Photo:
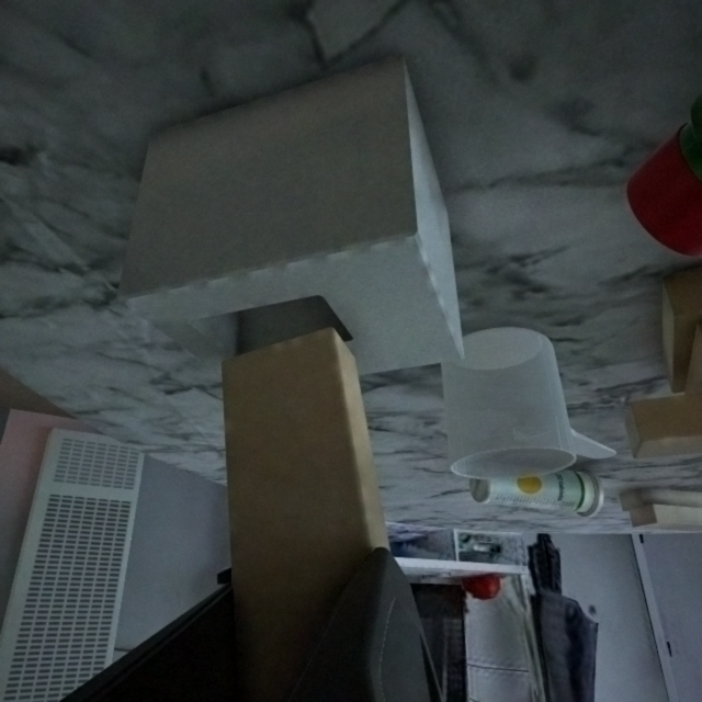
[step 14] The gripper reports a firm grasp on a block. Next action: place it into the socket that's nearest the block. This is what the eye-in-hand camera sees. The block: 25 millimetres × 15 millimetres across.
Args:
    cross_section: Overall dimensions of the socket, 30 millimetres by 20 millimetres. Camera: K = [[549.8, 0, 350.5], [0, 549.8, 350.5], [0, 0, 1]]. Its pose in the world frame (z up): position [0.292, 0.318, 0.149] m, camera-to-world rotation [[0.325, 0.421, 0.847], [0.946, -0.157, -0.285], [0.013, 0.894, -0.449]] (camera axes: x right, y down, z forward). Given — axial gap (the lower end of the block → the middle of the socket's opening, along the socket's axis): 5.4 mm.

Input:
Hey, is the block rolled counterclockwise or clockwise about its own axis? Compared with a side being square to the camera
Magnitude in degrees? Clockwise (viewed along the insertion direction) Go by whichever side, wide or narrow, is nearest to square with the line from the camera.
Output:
Counterclockwise, 20 degrees

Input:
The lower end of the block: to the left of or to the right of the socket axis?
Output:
Right

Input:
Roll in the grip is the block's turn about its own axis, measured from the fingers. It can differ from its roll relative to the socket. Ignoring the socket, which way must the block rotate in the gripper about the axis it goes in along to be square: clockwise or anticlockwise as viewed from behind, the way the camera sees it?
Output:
anticlockwise

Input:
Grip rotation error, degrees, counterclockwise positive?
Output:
-2°

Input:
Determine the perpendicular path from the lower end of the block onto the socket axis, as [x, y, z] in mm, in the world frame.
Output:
[-3.2, -2.5, 0.0]

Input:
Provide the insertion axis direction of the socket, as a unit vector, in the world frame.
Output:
[0.00, 0.00, -1.00]

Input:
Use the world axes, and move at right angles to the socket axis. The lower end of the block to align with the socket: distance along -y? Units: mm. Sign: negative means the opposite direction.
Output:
+2.5

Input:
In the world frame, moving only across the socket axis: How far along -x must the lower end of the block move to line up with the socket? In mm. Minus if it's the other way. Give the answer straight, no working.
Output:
+3.2

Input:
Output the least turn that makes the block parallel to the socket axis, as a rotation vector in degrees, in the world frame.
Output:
[9, 0, 0]

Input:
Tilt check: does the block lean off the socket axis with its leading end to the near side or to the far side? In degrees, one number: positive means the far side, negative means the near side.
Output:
+4

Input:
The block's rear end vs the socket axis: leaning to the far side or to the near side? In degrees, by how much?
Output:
Near side, 4 degrees

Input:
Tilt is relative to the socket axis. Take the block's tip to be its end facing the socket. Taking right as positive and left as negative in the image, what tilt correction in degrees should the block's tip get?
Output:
8°

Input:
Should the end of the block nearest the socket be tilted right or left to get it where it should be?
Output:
right

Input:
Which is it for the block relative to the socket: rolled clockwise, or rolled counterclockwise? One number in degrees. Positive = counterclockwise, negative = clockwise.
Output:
-2

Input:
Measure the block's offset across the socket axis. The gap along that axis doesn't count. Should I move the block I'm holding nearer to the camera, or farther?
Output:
I should move it nearer.

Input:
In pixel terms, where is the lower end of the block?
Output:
[289, 357]

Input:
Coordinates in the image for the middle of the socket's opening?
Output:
[273, 330]

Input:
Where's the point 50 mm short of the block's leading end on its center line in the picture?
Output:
[320, 613]

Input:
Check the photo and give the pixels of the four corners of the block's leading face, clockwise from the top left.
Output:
[219, 359], [332, 324], [355, 356], [252, 386]

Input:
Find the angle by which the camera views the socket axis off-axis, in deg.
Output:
61 degrees

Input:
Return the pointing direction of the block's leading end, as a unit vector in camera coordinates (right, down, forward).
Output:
[-0.16, -0.86, 0.49]

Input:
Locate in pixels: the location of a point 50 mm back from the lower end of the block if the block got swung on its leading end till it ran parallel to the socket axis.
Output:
[278, 618]

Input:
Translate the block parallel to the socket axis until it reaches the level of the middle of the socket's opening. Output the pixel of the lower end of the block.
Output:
[290, 335]
